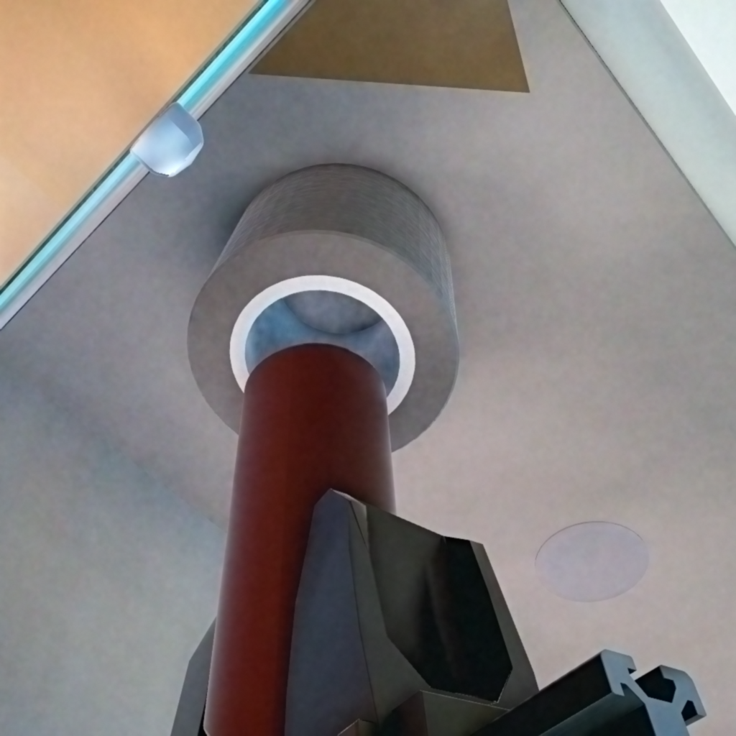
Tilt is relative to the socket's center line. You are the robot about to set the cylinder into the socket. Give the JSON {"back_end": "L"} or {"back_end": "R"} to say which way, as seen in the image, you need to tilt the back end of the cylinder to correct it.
{"back_end": "L"}

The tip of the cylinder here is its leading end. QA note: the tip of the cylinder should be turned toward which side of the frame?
Right

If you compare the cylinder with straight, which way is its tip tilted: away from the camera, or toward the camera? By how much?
Toward the camera, 8 degrees

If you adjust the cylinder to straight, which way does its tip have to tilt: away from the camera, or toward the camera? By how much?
Away from the camera, 8 degrees

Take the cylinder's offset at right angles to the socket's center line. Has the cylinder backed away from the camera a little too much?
Yes
